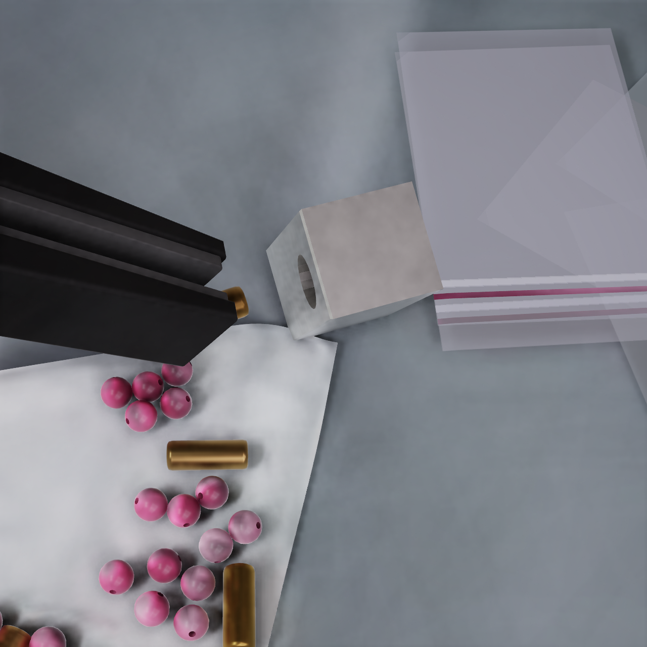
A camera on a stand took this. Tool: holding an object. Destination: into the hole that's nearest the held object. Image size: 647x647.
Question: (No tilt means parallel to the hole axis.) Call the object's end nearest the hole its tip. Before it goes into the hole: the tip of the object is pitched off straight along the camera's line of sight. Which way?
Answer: Toward the lens
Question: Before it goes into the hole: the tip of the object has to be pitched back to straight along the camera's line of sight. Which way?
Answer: Away from the lens
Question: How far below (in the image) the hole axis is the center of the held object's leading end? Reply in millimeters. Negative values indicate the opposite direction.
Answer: 0
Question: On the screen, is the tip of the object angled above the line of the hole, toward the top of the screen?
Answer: Yes
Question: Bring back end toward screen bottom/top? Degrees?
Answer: Toward screen top, 3°
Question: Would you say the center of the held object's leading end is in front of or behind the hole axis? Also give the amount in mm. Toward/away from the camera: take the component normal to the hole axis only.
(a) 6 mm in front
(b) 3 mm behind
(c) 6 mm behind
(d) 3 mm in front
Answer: d
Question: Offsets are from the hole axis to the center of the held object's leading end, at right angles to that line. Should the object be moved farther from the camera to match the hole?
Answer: Yes
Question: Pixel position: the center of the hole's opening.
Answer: [306, 281]
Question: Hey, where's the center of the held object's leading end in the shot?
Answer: [245, 299]
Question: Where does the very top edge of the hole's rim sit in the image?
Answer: [299, 254]
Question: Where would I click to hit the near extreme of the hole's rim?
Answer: [312, 280]
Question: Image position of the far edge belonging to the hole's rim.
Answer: [301, 283]
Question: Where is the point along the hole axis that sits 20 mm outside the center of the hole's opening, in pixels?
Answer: [224, 303]
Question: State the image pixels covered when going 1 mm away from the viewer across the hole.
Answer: 0.9
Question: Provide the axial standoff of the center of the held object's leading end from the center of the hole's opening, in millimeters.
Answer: 16
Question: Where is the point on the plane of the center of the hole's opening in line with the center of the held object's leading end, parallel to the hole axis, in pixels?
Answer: [309, 282]
